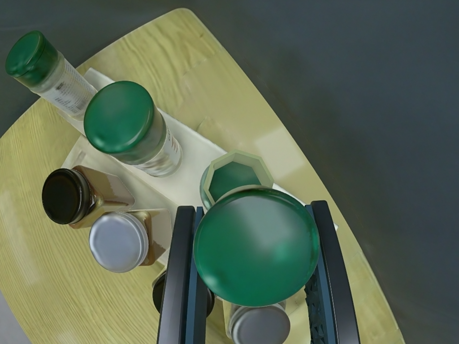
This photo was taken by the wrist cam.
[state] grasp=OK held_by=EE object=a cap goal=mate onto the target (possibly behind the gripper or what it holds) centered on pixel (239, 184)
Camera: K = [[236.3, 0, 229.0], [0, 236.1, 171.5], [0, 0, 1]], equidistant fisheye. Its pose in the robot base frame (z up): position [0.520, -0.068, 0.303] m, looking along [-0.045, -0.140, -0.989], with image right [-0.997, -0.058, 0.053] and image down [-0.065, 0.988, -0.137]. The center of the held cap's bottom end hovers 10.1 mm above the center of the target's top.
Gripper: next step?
Swing the cap's tail end 5 degrees right and 8 degrees up in the image, pivoting on its leading end. Shift the cap 4 mm left and 18 mm up in the image. Then push it straight on.
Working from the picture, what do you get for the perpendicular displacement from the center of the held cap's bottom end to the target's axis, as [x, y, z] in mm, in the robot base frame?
[5.1, -17.9, 0.0]
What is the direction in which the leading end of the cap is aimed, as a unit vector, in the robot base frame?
[-0.08, -0.15, -0.99]
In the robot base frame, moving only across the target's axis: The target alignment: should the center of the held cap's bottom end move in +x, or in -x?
+x
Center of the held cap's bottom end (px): (253, 232)
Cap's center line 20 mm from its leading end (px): (257, 250)
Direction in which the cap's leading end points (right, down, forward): [0.04, 0.00, 1.00]
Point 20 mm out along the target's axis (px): (245, 178)
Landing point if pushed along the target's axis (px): (249, 229)
